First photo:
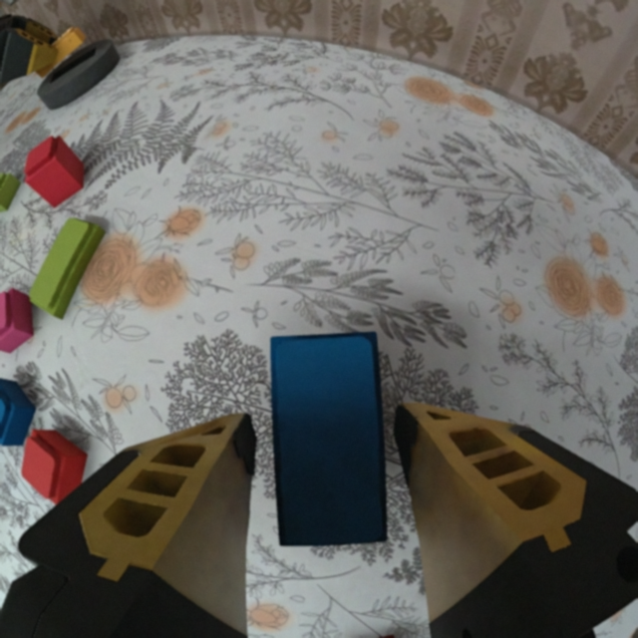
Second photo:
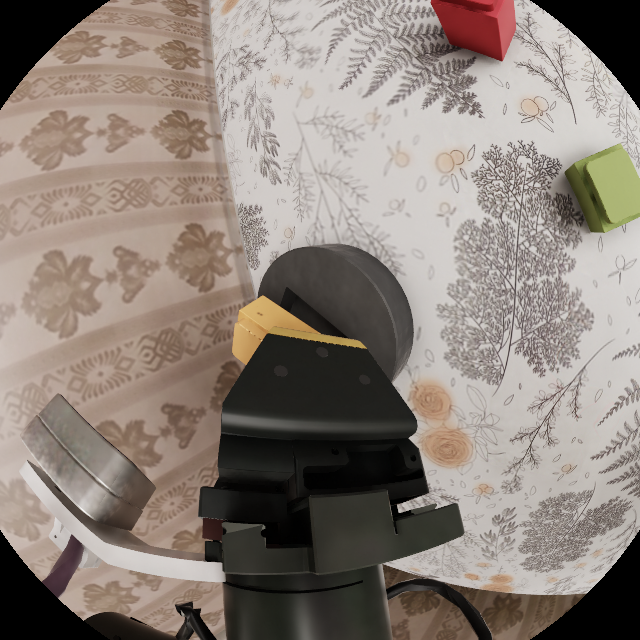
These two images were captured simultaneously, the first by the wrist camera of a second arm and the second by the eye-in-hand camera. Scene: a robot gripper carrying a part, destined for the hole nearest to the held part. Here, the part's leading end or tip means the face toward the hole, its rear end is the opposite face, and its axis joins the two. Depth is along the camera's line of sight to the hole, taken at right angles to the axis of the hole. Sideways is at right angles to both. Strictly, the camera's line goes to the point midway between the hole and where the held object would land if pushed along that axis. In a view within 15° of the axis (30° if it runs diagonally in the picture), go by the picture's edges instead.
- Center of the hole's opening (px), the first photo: [72, 64]
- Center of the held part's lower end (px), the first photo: [63, 57]
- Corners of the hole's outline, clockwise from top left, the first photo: [53, 74], [96, 47], [94, 55], [49, 84]
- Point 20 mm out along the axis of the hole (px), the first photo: [65, 53]
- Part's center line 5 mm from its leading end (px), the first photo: [61, 54]
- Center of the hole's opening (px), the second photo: [314, 336]
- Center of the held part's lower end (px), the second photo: [301, 345]
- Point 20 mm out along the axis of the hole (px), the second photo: [292, 348]
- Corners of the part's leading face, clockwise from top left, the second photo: [262, 294], [360, 359], [338, 392], [254, 333]
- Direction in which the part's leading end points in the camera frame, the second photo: [0.49, -0.46, 0.74]
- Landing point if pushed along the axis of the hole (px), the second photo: [320, 334]
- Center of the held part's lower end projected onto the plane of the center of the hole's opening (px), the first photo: [70, 67]
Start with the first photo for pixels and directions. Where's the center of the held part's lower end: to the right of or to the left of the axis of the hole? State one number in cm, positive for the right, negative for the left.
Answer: -0.42
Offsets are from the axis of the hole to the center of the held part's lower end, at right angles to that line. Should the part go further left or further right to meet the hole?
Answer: right
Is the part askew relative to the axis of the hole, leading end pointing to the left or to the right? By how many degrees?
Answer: Right, 9 degrees
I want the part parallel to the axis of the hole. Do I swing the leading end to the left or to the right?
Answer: Left
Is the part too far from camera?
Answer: No
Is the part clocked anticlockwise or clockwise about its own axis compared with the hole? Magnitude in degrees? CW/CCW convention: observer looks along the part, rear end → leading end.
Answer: Anticlockwise, 1 degree
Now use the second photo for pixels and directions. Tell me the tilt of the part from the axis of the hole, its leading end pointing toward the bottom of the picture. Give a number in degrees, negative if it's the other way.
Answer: -11
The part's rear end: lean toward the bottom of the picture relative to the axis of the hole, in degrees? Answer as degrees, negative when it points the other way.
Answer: 11
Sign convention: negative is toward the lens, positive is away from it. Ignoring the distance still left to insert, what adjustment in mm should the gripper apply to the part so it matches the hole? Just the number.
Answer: 5.3
